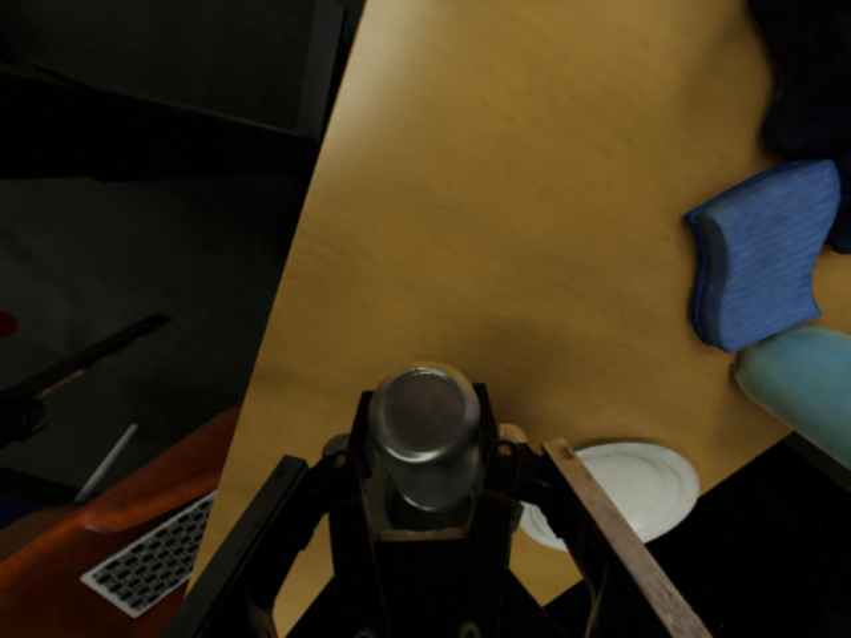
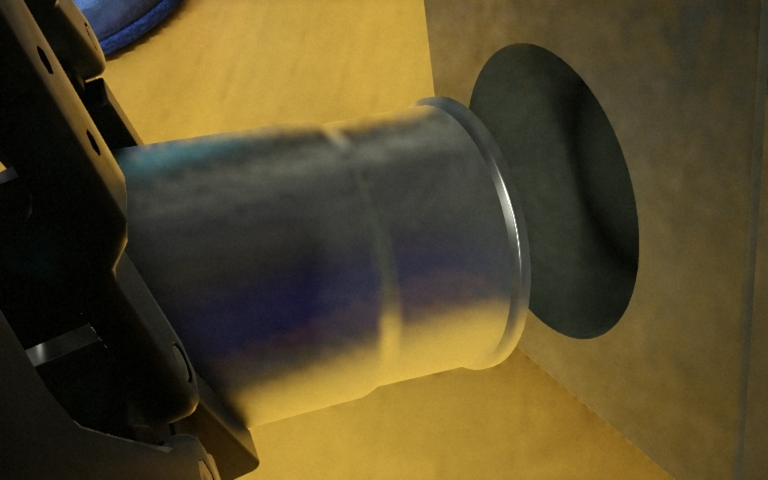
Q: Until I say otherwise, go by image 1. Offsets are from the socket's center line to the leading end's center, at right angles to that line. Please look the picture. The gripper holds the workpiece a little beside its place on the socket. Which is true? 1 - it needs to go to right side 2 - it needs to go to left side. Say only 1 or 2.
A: 2
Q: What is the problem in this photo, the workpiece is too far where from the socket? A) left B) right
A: B
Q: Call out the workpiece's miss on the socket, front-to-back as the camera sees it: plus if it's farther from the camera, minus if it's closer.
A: +11.9 mm
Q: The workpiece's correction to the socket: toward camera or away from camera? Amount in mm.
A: Toward camera, 11.9 mm.
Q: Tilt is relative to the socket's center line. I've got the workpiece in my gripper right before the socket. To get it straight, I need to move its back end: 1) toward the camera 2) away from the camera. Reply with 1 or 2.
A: 2
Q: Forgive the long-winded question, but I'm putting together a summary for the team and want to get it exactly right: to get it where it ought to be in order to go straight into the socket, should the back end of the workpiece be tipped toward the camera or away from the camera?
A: Away
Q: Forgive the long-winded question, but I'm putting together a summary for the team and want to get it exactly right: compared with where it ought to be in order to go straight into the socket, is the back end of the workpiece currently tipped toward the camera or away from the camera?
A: Toward
